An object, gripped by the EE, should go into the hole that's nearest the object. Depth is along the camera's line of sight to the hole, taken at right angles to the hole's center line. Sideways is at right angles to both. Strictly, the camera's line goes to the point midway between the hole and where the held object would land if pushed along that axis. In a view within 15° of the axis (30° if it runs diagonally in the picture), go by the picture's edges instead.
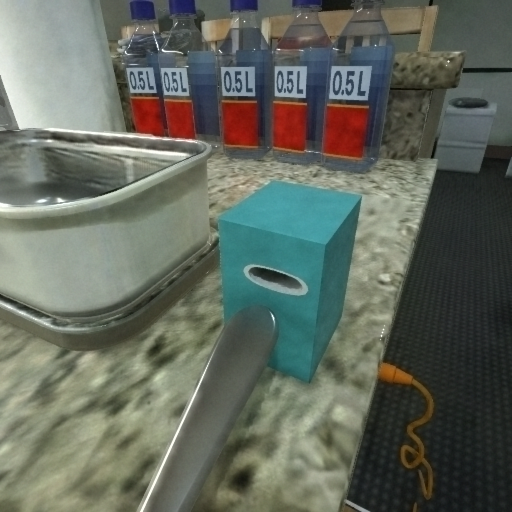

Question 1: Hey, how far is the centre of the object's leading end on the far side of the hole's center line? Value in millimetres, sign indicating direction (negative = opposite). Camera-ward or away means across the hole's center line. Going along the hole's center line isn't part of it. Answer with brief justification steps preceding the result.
Leading end at [263, 306], hole at [274, 280]
Gap along the axis ≈ 5.8 mm
Pushed straight in, it lands at [270, 298]
Its miss has a component of 16.3 px to the far side
Scale that way ≈ 1.99 px/mm
Offset = 16.3 / 1.99 = 8.2 mm
=> 8.2

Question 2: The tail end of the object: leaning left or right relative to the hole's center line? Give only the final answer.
right

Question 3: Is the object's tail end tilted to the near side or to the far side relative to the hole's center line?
far side
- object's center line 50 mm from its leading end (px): [195, 444]
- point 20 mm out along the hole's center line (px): [247, 312]
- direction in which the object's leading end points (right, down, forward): [0.37, -0.62, 0.69]
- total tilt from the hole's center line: 12°
